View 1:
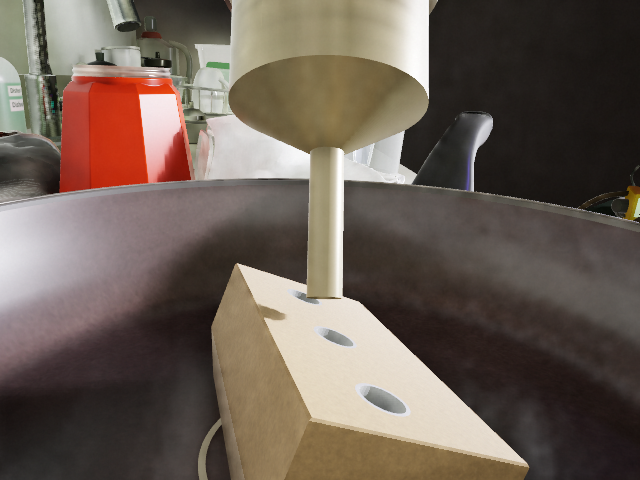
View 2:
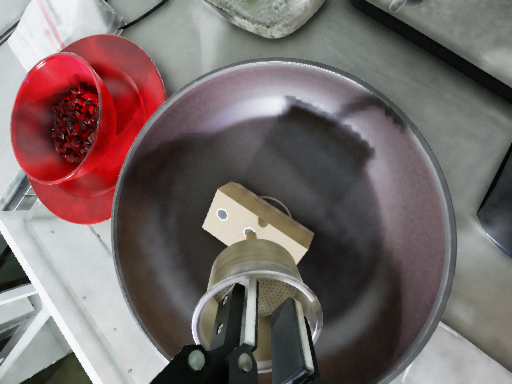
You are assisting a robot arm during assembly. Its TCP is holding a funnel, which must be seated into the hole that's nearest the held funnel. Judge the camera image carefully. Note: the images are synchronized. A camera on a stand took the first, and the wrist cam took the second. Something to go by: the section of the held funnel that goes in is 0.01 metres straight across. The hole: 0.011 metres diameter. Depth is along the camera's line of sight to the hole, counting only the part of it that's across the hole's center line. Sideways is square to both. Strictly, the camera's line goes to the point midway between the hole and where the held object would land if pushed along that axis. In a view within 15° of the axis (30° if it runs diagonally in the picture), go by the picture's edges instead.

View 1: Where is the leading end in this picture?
x=324, y=298
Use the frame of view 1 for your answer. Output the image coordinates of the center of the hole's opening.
x=335, y=336
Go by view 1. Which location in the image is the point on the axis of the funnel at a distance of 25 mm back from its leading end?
x=326, y=210
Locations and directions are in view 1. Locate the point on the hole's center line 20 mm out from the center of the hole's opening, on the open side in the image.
x=362, y=271
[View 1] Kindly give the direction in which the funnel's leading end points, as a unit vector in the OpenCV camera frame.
[-0.02, 0.98, -0.19]
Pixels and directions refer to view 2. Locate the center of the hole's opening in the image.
x=249, y=233
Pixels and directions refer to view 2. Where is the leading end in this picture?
x=251, y=235
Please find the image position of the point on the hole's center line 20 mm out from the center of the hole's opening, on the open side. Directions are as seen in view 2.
x=240, y=244
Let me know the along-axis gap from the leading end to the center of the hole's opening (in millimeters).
9
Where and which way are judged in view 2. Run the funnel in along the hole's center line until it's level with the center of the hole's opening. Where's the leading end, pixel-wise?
x=255, y=231
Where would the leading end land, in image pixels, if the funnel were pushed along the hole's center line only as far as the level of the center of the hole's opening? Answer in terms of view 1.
x=312, y=326
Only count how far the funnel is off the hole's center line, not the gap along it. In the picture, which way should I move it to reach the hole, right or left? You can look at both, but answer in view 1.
right
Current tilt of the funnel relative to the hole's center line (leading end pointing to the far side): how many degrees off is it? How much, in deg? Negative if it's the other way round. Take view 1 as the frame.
-17
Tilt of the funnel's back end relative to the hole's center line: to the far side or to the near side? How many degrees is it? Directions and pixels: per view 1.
17° to the far side
